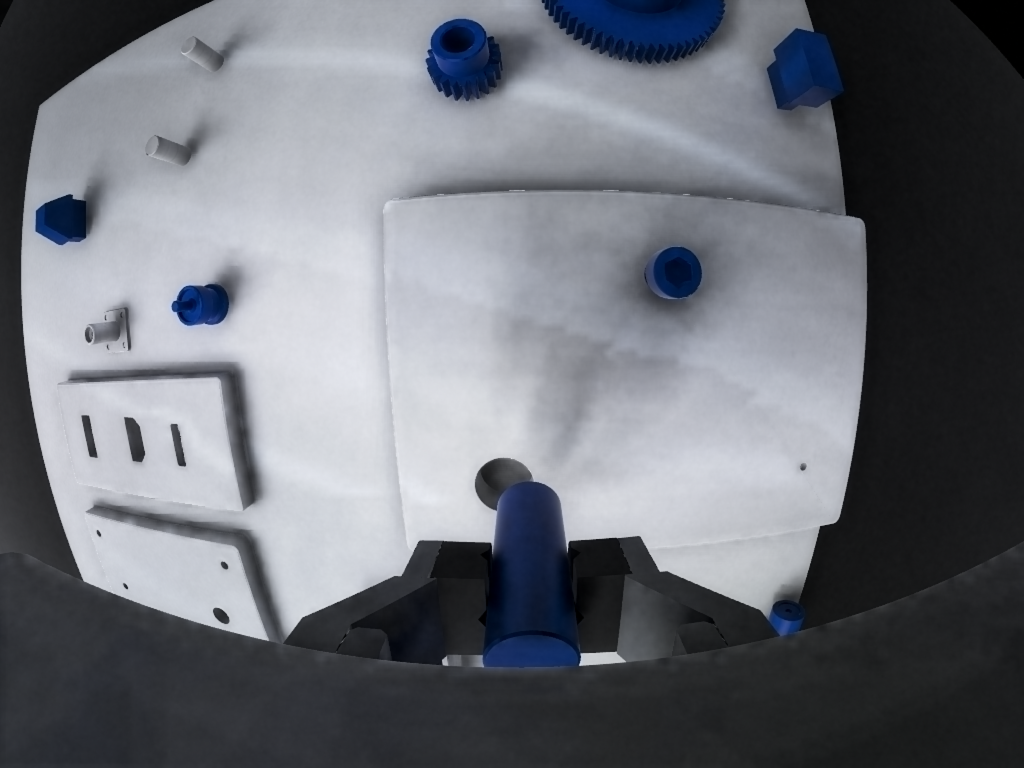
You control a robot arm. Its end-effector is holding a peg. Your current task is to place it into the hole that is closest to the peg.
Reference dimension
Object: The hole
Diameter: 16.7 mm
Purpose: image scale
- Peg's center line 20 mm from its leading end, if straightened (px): (529, 549)
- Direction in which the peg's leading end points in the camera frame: [0.02, -0.29, 0.96]
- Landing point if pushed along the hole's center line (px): (529, 483)
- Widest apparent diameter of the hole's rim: 59 px
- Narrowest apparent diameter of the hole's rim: 53 px
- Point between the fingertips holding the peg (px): (530, 567)
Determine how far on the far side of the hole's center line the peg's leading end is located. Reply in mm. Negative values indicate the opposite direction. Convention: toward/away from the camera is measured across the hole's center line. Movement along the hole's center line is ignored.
-1.2
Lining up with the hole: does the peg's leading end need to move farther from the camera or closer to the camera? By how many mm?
1.2 mm farther
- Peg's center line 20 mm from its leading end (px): (530, 557)
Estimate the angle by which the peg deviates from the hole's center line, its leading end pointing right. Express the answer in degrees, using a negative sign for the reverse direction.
-1
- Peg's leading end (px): (529, 507)
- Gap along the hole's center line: 16.1 mm
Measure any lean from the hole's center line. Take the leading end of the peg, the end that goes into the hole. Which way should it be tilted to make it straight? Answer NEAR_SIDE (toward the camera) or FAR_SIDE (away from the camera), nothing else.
FAR_SIDE
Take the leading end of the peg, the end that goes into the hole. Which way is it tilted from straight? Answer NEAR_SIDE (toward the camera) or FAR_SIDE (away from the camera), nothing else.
NEAR_SIDE
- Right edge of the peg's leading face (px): (561, 509)
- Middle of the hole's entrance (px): (504, 485)
